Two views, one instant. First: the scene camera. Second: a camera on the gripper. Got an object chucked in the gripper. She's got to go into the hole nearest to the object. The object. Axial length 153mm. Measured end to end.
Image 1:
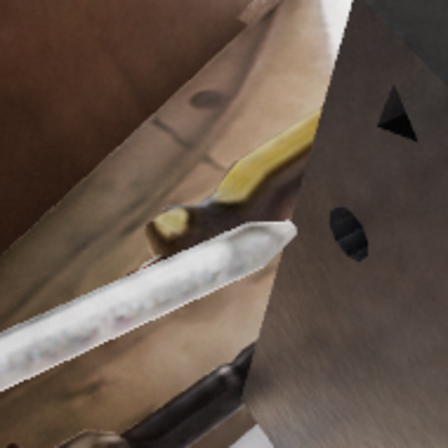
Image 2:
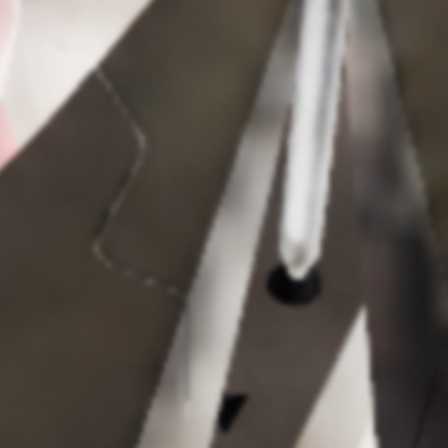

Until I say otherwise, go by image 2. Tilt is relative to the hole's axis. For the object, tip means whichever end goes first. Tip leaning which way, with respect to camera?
Away from the camera.
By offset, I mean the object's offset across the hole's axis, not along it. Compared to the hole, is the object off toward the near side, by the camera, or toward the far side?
Toward the near side, 5 mm.
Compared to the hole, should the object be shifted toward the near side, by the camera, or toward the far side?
Toward the far side, 5 mm.
